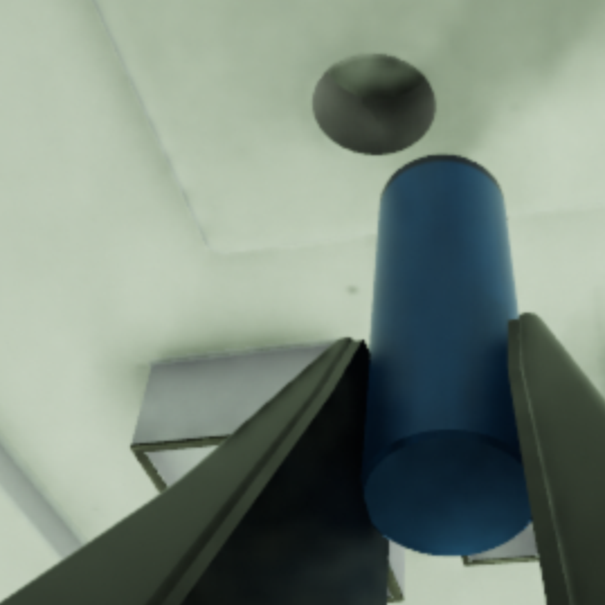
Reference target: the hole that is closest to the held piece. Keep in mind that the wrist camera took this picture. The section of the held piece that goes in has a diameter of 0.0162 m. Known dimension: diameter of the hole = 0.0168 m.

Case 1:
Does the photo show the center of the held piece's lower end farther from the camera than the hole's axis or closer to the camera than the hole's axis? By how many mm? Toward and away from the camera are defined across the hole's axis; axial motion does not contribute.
farther, 3.8 mm
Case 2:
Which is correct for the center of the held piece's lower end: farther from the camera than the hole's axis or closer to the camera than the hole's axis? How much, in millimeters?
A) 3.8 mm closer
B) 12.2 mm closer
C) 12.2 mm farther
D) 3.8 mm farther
D
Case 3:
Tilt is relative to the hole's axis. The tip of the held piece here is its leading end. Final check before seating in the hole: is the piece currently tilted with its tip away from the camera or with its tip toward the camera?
It is tilted with its tip 10° away from the camera.
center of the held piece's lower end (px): (441, 207)
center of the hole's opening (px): (373, 107)
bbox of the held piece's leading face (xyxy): [379, 152, 504, 259]
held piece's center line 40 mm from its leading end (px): (445, 423)
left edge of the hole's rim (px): (312, 105)
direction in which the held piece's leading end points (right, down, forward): [0.05, -0.56, 0.82]
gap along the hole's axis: 16.0 mm
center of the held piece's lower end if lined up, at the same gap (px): (368, 182)
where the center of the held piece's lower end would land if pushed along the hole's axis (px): (441, 131)
